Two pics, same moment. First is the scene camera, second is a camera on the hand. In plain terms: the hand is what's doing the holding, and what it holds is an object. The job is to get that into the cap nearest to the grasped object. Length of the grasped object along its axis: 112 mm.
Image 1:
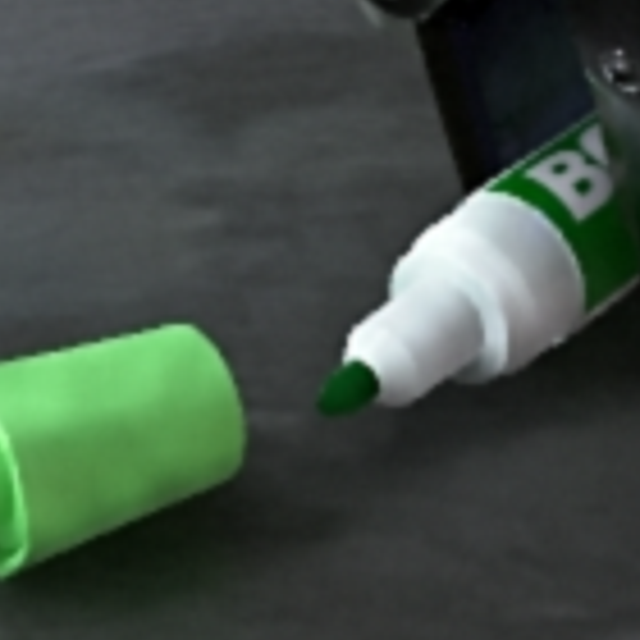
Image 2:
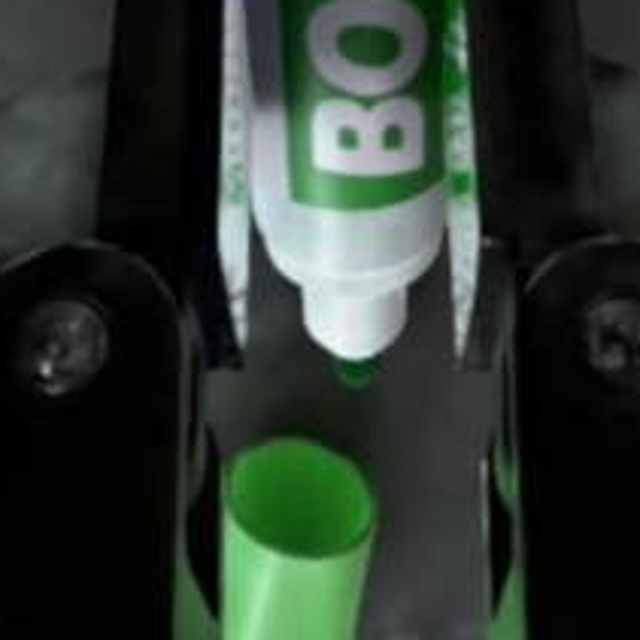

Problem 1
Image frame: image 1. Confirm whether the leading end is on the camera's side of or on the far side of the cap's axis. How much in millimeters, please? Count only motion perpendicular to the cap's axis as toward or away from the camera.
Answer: 0 mm
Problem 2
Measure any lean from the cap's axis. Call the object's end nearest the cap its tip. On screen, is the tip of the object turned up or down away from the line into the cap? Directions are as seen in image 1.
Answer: down
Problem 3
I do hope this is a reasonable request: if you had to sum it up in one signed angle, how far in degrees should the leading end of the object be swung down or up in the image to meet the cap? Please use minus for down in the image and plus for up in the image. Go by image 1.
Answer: +13.6°
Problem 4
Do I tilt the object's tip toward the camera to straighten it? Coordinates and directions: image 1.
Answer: No.
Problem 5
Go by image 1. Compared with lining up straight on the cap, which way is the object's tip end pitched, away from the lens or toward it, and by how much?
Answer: Toward the lens, 5.1°
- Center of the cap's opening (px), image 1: [199, 402]
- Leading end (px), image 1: [322, 409]
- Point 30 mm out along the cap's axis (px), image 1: [450, 319]
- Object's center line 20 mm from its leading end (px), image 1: [453, 314]
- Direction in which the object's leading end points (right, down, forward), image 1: [-0.68, 0.45, -0.58]
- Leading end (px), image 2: [356, 381]
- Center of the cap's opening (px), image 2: [300, 495]
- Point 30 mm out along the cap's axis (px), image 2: [364, 248]
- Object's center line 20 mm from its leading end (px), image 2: [352, 226]
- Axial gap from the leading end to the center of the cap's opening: 12 mm
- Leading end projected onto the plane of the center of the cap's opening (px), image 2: [331, 475]
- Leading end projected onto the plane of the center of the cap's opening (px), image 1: [215, 446]
